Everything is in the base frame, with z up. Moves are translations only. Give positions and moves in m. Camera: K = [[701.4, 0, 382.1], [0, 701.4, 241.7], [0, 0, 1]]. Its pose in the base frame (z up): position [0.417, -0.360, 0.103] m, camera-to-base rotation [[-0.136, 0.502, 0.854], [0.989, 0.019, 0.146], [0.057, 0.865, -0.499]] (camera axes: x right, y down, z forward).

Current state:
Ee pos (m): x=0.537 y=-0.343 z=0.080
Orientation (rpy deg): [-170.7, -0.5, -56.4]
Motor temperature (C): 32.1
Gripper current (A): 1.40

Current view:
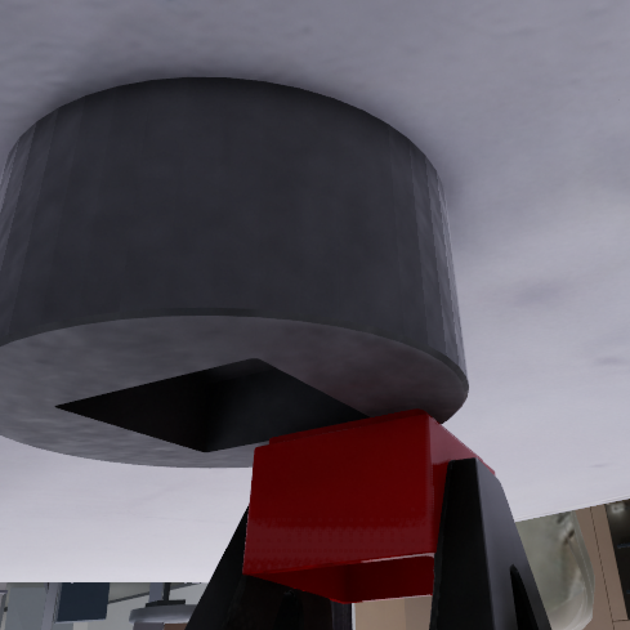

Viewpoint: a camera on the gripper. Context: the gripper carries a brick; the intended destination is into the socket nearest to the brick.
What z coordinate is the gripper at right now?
0.080
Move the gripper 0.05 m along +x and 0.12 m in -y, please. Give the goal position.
x=0.587 y=-0.463 z=0.080
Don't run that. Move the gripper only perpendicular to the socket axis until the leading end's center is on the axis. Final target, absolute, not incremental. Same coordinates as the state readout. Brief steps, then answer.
Now at x=0.537 y=-0.343 z=0.080
Move by x=-0.016 y=-0.025 z=0.000
x: 0.537 - 0.016 = 0.521
y: -0.343 - 0.025 = -0.368
z: 0.080 + 0.000 = 0.080
So: x=0.521 y=-0.368 z=0.080
